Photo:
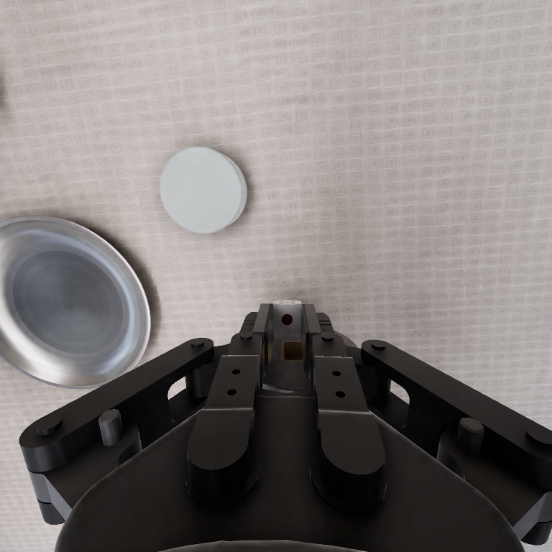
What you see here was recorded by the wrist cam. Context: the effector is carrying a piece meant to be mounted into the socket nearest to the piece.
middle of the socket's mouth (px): (300, 350)
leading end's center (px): (287, 330)
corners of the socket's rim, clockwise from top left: (283, 342), (315, 342), (318, 360), (282, 359)
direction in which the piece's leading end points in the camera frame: [0.01, 1.00, 0.08]
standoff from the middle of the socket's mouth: 8.1 mm
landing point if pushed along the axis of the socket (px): (287, 342)
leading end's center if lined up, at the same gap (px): (300, 337)
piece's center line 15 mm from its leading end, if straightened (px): (286, 306)
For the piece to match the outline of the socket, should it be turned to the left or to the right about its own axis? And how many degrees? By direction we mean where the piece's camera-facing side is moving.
0°
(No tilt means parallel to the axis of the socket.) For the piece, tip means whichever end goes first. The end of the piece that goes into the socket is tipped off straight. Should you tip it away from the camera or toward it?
away
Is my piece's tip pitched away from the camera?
No.
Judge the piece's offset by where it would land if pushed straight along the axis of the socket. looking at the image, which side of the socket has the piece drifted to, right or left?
left
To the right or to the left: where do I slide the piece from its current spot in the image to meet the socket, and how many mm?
To the right, 7.2 mm
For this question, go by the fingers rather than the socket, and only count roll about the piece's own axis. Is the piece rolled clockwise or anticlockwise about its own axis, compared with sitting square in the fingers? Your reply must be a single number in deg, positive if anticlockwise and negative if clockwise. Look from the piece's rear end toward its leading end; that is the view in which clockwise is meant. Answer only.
0
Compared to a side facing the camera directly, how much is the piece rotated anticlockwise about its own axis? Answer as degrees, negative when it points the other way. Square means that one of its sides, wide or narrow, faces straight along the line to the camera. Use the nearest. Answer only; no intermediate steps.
-1
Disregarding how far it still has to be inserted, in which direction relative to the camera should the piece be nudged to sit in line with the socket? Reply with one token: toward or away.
toward
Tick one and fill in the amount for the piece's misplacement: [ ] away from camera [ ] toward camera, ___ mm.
Away from camera, 8.1 mm
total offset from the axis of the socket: 10.8 mm
